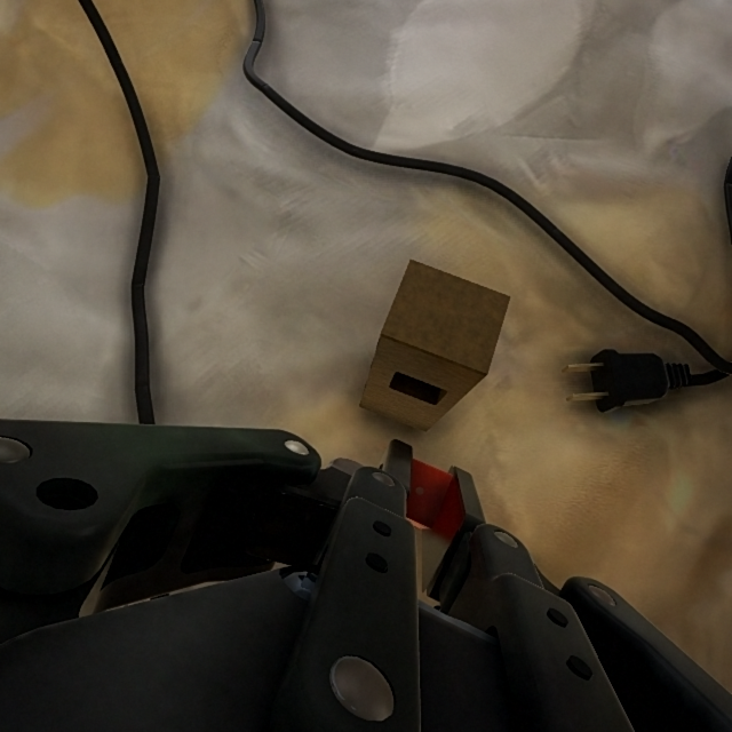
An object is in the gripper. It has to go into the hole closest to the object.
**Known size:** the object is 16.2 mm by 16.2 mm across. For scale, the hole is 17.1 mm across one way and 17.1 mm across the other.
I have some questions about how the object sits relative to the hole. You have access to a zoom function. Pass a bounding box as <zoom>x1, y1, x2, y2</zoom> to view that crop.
<zoom>350, 350, 560, 560</zoom>
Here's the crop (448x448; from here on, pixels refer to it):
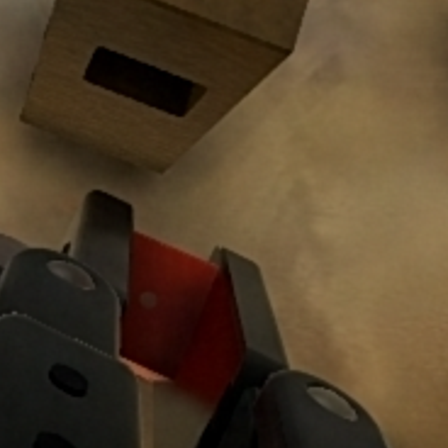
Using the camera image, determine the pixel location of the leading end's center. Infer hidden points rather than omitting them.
(168, 255)
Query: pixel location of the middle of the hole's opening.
(142, 83)
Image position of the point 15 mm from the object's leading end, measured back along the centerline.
(128, 356)
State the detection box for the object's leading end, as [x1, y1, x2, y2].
[115, 220, 227, 287]
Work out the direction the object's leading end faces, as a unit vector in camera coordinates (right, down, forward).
[0.42, -0.85, 0.34]
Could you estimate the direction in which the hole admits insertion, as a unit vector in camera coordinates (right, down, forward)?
[0.35, -0.87, 0.34]
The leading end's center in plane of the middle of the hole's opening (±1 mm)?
No
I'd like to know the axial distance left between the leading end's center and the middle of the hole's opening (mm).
22.5 mm
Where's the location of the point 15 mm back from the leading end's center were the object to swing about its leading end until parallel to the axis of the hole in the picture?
(135, 359)
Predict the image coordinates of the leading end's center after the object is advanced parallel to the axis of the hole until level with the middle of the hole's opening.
(214, 112)
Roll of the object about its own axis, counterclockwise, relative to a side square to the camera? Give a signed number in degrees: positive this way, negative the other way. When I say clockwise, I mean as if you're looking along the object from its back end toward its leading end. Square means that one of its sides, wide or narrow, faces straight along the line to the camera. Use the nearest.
2
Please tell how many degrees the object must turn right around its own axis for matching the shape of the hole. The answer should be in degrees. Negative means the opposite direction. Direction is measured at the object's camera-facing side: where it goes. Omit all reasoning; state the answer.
11
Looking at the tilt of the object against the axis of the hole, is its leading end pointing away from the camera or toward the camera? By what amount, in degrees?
0°
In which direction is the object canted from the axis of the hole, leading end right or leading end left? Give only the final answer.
Right
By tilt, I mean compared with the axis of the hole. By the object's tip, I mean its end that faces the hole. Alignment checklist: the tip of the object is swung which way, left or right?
right
